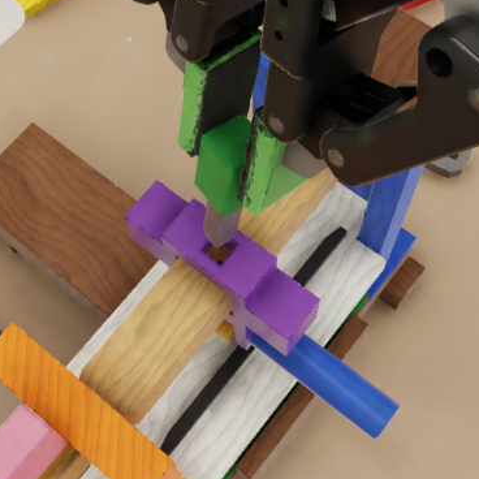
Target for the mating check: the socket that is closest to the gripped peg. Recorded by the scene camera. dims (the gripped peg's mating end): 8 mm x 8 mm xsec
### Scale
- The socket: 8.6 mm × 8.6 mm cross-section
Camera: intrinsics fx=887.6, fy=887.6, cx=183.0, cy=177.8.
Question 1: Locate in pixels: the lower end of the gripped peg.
(217,239)
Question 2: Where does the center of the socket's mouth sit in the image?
(218,246)
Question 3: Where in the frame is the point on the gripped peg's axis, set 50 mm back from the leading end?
(237,144)
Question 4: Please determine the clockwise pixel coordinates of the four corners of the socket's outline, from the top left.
(215,228), (237,244), (220,265), (198,249)
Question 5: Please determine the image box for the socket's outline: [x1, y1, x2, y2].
[198, 228, 237, 265]
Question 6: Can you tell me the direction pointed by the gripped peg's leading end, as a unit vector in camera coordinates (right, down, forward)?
[-0.08, 0.59, 0.81]
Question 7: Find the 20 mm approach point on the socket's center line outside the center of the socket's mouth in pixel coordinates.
(215,224)
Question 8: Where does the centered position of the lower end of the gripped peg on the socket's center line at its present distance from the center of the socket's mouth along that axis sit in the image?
(217,237)
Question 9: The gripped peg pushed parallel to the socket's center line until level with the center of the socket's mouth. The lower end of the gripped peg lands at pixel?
(218,248)
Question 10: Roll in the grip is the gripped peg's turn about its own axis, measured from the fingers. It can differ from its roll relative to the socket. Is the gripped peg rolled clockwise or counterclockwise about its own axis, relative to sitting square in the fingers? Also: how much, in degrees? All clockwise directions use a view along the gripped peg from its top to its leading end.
Clockwise, 6°
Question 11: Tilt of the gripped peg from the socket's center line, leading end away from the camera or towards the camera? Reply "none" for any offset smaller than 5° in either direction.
Towards
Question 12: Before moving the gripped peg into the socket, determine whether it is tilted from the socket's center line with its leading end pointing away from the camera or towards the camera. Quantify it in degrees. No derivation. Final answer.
Towards, 10°
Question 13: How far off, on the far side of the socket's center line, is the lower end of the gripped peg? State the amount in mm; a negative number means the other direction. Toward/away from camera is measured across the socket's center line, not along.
-0.7
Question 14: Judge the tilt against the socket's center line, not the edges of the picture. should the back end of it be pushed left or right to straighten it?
left
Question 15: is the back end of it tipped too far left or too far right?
right
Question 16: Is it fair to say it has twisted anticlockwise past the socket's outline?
No
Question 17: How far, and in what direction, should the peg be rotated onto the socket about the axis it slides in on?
16 degrees counterclockwise
